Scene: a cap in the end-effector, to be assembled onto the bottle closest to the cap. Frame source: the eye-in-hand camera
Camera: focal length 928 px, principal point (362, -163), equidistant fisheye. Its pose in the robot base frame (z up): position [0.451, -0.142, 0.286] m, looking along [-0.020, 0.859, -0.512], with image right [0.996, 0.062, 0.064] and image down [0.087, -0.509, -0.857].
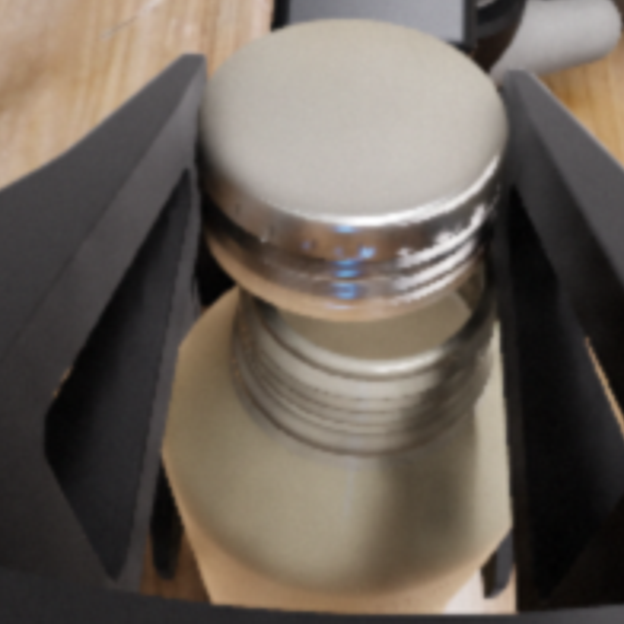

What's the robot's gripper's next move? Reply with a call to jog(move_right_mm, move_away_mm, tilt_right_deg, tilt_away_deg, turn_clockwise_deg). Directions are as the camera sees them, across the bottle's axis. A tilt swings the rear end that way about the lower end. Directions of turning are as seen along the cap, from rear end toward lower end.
jog(4.3, -5.9, 1, -5, 0)
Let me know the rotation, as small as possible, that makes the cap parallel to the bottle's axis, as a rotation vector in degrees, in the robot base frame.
[5, 1, 0]
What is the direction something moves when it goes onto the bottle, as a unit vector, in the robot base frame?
[0.00, 0.00, -1.00]
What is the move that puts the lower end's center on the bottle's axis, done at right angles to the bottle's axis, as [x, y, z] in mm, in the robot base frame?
[4.1, -6.0, 0.0]
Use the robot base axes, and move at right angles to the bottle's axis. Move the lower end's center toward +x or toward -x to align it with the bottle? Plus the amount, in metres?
+x, 0.0041 m
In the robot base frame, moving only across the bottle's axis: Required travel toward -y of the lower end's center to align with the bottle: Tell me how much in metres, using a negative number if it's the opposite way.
0.0060
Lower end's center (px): (347, 201)
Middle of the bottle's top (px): (374, 261)
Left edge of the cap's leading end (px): (202, 184)
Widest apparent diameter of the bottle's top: 256 px
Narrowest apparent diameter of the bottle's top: 207 px
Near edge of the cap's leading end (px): (331, 320)
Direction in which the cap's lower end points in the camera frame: [-0.05, 0.90, 0.43]
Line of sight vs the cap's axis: 42°
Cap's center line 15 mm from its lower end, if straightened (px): (354, 127)
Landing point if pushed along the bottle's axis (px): (346, 222)
